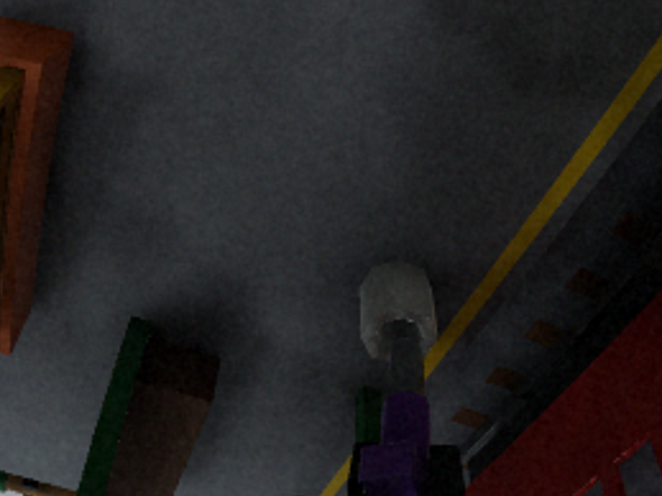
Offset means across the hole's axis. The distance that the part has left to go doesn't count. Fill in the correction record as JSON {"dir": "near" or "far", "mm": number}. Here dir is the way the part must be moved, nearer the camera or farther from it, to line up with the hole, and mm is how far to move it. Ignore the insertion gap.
{"dir": "far", "mm": 5.2}
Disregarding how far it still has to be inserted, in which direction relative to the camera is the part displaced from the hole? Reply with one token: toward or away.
toward
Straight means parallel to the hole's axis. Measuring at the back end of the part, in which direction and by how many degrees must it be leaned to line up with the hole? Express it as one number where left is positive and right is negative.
-4°
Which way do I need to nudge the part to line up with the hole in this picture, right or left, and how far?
Left, 2.3 mm
